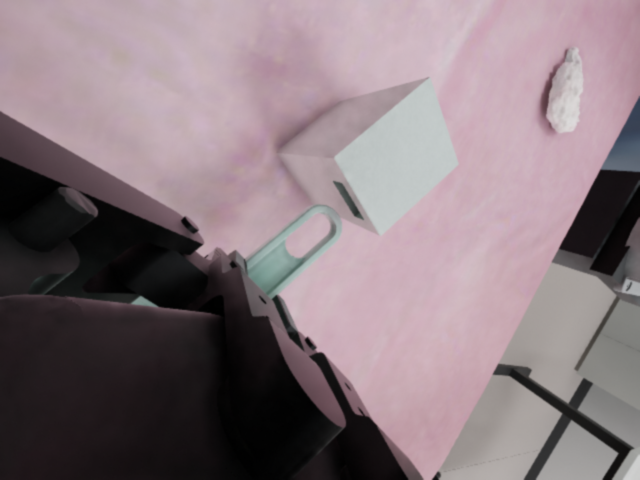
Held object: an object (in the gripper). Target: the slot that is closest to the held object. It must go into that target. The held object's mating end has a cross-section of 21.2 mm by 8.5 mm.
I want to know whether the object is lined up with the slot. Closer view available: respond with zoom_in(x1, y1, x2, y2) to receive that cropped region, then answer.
zoom_in(210, 160, 360, 310)
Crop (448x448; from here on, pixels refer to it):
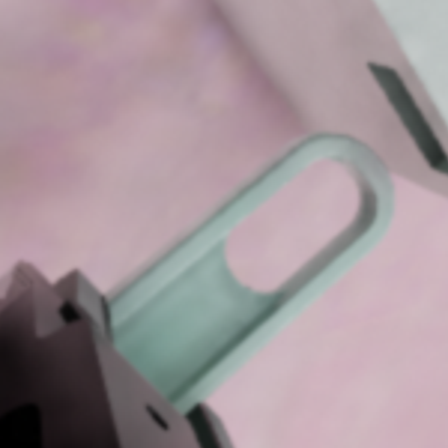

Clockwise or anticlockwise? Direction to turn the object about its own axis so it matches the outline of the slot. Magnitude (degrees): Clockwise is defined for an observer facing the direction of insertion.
clockwise, 12°

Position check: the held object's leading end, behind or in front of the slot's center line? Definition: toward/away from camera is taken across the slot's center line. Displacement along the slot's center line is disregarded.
behind

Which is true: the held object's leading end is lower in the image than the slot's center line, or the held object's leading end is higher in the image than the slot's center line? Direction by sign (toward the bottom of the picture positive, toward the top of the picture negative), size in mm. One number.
0

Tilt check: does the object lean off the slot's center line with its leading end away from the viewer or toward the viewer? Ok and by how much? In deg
toward, 1°

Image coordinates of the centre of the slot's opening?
[414, 122]

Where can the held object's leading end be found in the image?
[373, 158]

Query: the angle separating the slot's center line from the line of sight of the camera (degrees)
72°

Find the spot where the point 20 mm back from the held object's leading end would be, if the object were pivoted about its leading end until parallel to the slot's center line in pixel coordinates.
[280, 239]

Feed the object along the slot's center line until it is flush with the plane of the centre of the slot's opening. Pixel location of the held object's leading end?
[404, 131]
